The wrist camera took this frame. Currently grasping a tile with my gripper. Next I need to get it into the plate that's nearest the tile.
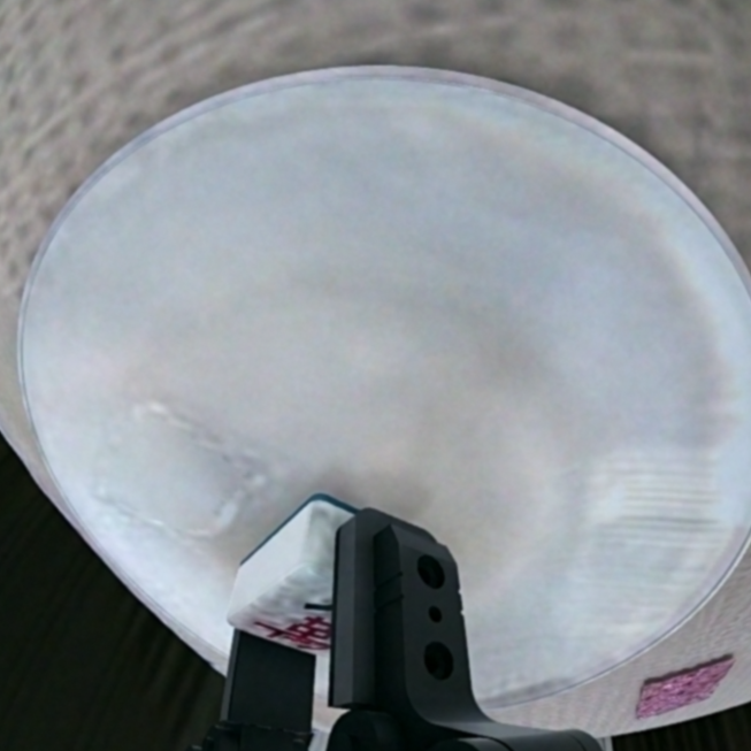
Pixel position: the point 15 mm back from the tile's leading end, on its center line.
[324, 609]
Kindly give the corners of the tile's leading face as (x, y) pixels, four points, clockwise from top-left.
[237, 562], [318, 485], [439, 542], [339, 602]
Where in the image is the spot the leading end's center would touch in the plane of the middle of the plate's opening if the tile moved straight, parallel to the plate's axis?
[335, 539]
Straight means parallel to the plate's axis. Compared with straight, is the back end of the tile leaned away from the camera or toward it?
Away from the camera
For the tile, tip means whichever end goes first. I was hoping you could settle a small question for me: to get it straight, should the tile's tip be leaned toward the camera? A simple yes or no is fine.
No
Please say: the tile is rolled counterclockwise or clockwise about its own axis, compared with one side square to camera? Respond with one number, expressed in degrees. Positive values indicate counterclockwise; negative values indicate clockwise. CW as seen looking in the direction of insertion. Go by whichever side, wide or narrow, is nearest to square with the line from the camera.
-29
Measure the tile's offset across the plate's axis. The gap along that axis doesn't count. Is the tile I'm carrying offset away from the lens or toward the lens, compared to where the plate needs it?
It's offset away from the lens.
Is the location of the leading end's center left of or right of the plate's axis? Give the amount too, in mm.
left, 1.4 mm
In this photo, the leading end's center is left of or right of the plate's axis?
left
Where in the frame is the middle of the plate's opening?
[341, 538]
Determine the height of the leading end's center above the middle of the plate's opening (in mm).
5.3 mm
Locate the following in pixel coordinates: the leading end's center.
[330, 556]
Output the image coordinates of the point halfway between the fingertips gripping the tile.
[325, 590]
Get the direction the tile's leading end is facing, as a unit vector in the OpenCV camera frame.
[0.07, -0.62, 0.78]
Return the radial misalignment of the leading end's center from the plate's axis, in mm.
1.9 mm
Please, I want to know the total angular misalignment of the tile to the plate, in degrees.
7°
